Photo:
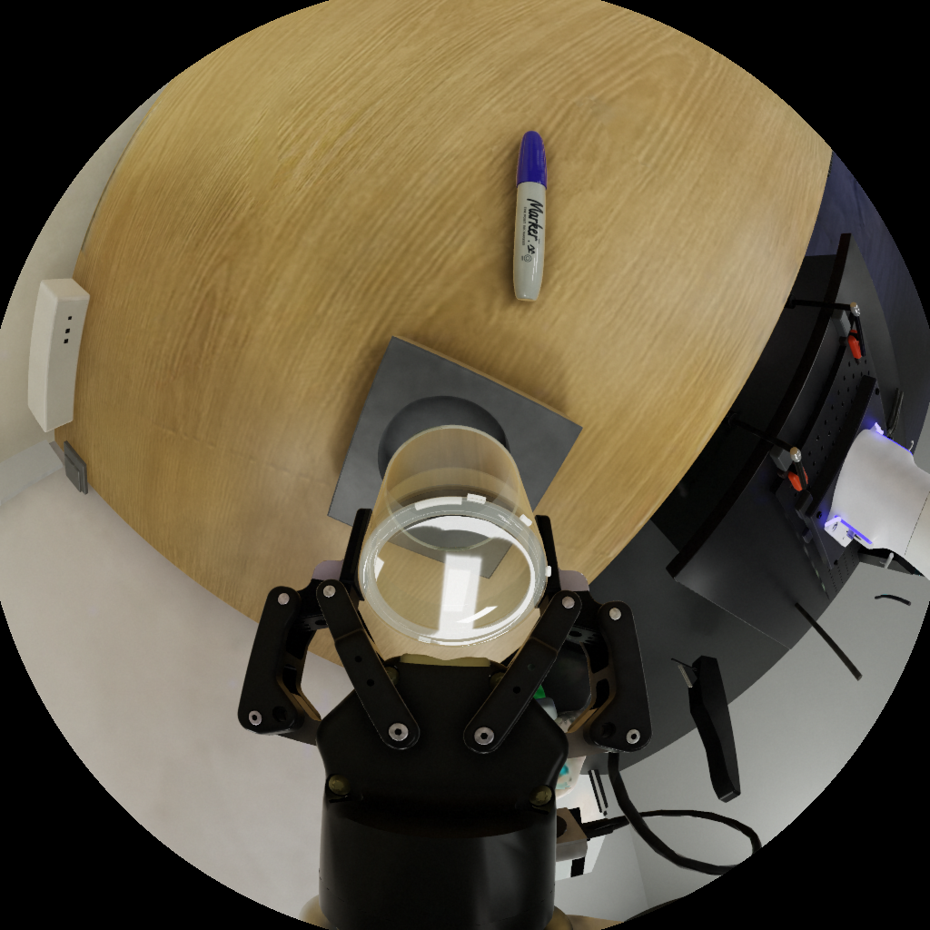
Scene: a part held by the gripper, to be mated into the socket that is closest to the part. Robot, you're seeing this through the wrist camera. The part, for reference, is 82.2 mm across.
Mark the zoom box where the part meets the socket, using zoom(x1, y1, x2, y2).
zoom(230, 380, 560, 710)
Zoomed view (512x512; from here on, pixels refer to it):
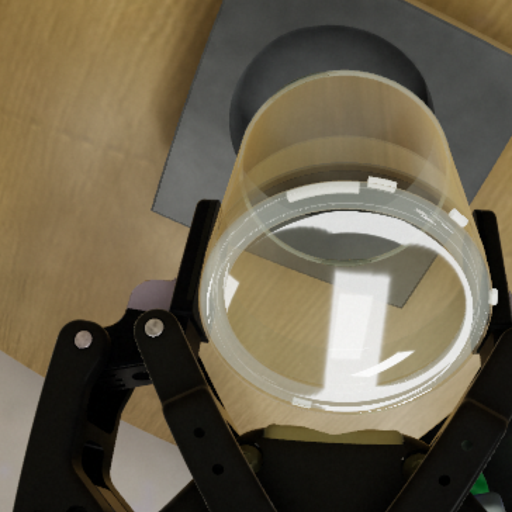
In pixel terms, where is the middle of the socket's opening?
(330, 128)
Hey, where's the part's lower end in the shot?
(343, 174)
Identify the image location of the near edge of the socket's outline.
(338, 24)
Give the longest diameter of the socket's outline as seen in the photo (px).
206 px
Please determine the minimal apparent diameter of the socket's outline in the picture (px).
193 px
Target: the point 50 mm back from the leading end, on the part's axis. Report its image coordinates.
(343, 243)
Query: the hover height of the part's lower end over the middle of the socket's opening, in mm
20 mm
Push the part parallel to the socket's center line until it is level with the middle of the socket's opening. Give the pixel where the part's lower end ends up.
(344, 153)
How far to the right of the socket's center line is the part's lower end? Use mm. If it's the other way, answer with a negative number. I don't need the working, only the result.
7
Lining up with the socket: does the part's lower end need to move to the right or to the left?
Left
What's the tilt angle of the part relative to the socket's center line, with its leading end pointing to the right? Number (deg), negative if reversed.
-1
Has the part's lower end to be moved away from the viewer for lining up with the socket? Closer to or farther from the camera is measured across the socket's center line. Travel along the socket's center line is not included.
No
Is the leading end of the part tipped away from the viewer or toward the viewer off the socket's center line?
Away
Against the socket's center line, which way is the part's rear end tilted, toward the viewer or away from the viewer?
Toward
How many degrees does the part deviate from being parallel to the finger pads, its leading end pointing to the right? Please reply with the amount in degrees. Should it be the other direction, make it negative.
-2
